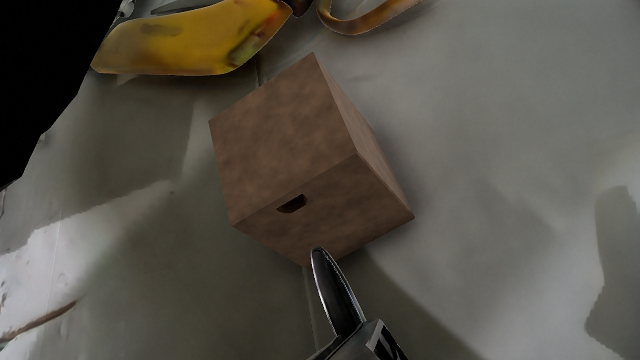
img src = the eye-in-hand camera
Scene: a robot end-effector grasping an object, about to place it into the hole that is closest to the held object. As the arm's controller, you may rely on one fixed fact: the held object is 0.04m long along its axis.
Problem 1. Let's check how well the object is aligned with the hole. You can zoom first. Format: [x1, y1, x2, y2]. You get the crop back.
[160, 80, 440, 360]
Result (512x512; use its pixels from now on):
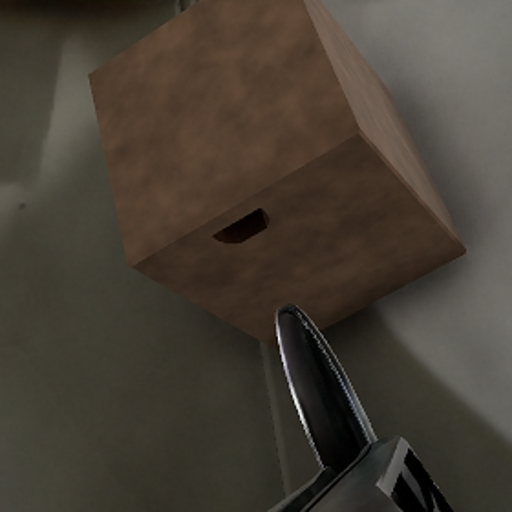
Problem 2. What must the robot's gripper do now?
Tilt the object's rear end 5.5 deg to the left and 15.4 deg toward the viewer, pivoting on its leading end. Move the object 2.4 mm to the left and 8.8 mm away from the viewer. Then push it straight in.
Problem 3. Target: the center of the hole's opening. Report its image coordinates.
[244, 228]
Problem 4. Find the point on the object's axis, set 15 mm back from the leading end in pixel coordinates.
[337, 419]
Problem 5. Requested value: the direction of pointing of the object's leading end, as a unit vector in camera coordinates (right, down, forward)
[-0.39, -0.85, 0.34]
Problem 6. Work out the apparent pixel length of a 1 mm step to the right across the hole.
6.8
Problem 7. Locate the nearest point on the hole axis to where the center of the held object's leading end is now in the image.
[280, 342]
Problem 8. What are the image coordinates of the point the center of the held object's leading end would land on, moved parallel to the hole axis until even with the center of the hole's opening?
[250, 189]
